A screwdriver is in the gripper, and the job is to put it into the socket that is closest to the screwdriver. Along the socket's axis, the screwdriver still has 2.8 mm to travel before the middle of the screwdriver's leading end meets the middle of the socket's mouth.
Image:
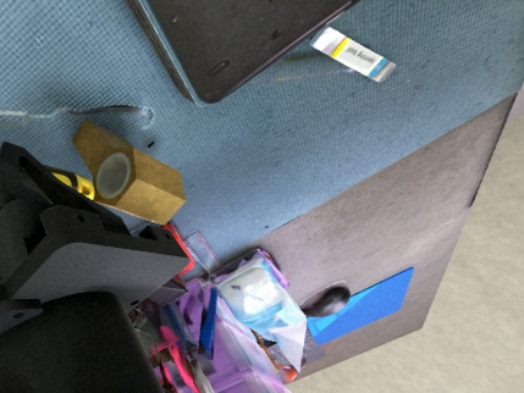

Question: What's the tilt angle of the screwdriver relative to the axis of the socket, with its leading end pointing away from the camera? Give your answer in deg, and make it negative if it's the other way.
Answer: 6.1
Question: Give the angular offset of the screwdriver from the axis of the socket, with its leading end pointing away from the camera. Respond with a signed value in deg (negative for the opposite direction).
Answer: 6.1
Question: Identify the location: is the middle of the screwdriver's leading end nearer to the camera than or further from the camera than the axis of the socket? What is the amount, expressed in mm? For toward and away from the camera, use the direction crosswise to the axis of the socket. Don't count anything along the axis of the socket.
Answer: further, 13.0 mm
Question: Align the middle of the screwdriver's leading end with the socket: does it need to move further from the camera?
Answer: no
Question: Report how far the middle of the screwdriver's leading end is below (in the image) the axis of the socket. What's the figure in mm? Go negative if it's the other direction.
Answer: 18.5
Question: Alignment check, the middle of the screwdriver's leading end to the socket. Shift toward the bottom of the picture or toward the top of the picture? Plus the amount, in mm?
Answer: up, 18.5 mm
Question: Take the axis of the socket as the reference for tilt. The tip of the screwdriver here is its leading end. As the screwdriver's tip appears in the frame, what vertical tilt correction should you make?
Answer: Tip tilted down
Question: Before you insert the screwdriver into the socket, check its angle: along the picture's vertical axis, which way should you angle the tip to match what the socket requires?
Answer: Down
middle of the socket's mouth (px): (112, 175)
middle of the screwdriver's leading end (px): (88, 194)
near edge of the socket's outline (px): (125, 179)
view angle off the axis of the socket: 51.4°
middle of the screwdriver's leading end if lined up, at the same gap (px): (109, 174)
